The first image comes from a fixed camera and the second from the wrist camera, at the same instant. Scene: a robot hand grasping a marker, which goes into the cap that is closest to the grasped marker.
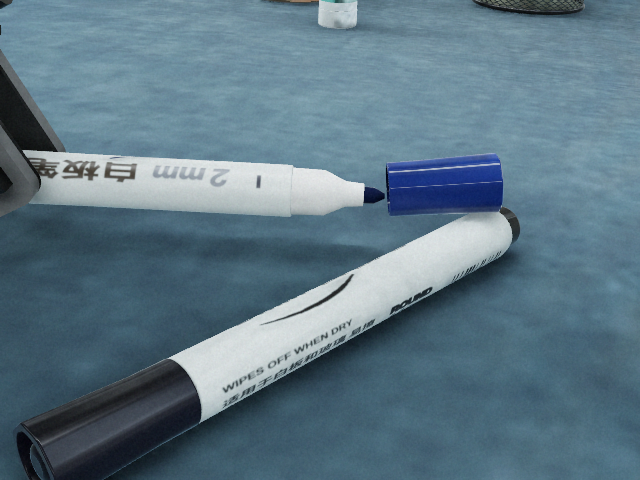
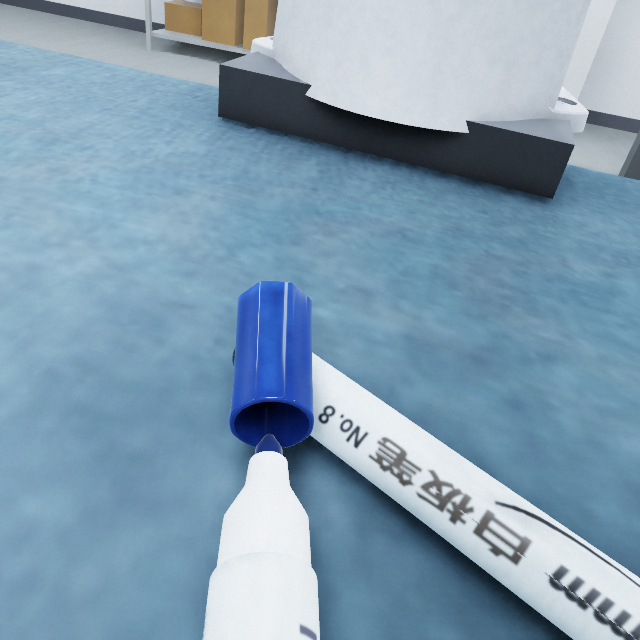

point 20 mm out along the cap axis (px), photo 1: (316, 194)

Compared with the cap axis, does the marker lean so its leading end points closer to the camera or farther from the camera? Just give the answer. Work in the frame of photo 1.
farther

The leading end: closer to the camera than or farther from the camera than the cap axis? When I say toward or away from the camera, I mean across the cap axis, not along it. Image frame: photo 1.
farther

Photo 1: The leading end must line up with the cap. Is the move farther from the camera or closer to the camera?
closer
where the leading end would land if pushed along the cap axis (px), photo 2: (269, 432)
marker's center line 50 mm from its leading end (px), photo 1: (207, 186)
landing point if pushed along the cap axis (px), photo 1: (387, 195)
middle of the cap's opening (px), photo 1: (387, 189)
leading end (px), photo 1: (384, 196)
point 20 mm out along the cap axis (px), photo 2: (269, 536)
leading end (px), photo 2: (269, 436)
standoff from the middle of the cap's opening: 1.0 mm
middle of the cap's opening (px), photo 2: (271, 425)
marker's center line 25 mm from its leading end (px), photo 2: (264, 573)
